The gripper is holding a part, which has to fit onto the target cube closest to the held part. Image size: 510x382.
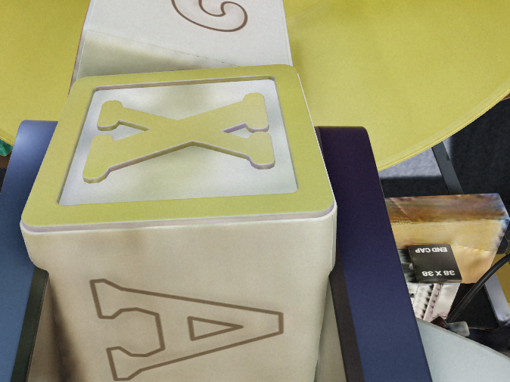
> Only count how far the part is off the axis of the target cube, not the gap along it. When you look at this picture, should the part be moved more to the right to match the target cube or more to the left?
left
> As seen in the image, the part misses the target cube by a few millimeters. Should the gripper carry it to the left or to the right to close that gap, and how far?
To the left, 4.5 mm
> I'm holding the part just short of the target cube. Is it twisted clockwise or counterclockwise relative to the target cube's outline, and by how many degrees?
Counterclockwise, 22 degrees.
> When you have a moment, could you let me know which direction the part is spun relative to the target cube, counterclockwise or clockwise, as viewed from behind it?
Counterclockwise
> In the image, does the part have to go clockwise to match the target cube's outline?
Yes.
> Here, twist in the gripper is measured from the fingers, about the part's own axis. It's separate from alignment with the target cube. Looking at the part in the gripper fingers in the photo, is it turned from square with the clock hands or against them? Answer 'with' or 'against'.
against
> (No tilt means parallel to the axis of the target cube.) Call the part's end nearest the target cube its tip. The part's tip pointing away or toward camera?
away
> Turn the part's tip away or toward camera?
toward
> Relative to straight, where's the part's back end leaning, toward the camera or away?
It's leaning toward the camera.
